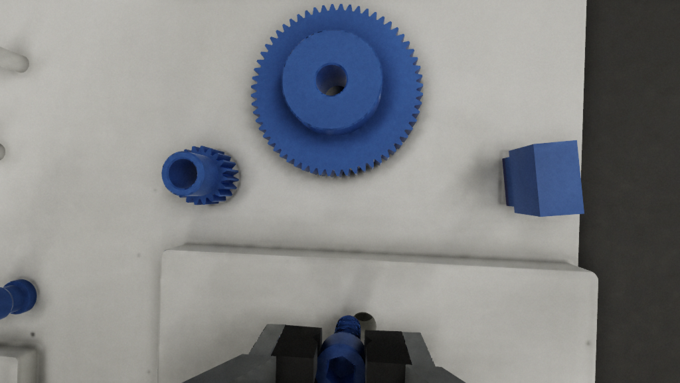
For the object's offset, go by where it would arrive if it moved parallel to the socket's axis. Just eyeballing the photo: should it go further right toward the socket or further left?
It should go further right.
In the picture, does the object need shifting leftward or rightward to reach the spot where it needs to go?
It needs shifting rightward.
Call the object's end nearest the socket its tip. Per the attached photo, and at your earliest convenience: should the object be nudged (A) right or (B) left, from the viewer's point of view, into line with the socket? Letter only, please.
A
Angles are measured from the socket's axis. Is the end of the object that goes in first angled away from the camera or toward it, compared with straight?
away
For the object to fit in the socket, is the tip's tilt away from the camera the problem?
Yes
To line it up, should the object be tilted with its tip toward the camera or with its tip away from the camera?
Tilt it 4° with its tip toward the camera.
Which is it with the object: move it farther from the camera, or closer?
Move it farther from the camera, 1 mm.
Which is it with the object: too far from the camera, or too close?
Too close to the camera, 1 mm.
